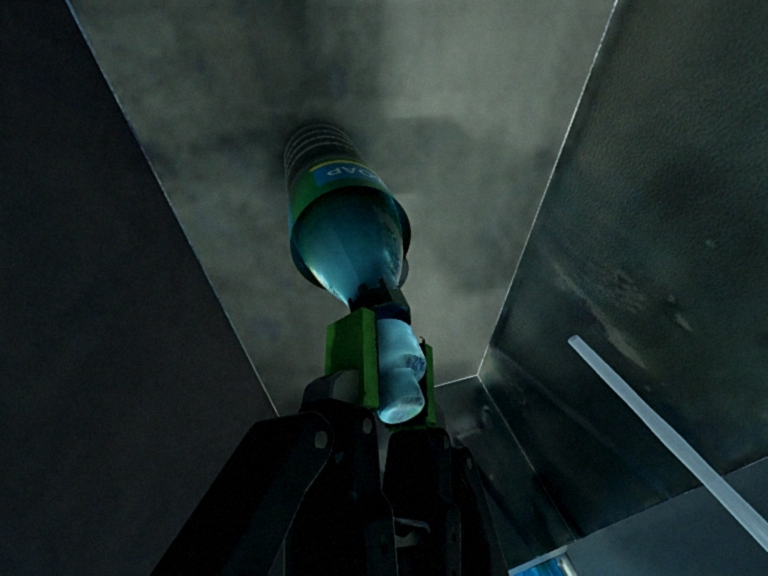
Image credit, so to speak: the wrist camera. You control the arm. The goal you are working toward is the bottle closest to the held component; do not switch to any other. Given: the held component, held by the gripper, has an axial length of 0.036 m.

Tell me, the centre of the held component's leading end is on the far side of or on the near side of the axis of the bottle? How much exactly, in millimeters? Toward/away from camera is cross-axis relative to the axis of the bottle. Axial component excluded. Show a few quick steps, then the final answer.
Leading end at [378, 343], bottle at [384, 324]
Gap along the axis ≈ 4.4 mm
Pushed straight on, it lands at [376, 336]
Its miss has a component of 8.6 px to the far side
Scale that way ≈ 1.31 px/mm
Offset = 8.6 / 1.31 = 6.6 mm
=> 6.6 mm to the far side

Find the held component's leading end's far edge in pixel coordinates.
[386, 361]

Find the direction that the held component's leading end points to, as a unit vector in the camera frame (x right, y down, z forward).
[-0.29, -0.62, 0.73]
